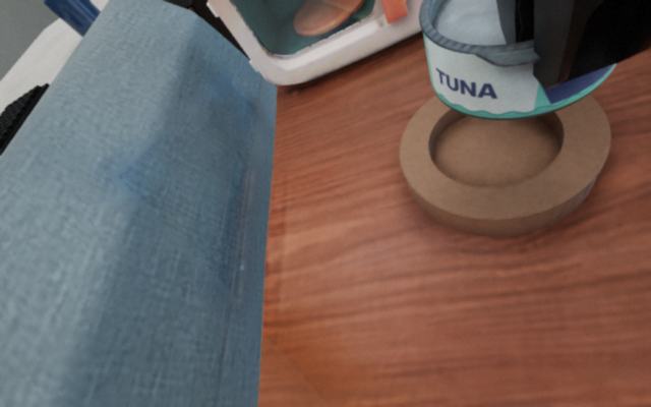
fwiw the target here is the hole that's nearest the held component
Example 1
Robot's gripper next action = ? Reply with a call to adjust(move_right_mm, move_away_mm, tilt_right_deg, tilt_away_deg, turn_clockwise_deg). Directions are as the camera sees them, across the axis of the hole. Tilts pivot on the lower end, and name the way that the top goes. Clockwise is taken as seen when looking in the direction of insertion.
adjust(-8.8, 7.0, 0, 0, 0)
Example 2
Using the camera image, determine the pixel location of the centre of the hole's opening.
(490, 136)
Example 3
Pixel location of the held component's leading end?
(513, 61)
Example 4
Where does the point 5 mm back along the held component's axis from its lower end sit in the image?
(514, 51)
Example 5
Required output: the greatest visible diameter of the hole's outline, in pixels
136
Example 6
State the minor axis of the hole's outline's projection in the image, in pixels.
93
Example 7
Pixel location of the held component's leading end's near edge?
(512, 121)
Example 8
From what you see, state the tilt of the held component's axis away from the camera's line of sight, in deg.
50.1
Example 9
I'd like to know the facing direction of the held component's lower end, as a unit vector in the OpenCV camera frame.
[0.41, 0.47, 0.78]
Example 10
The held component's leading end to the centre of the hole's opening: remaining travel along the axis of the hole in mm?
56.5 mm
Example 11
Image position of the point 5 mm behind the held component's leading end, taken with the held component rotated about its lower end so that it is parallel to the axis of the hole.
(514, 51)
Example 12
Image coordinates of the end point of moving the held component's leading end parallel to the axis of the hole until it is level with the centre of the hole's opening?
(507, 145)
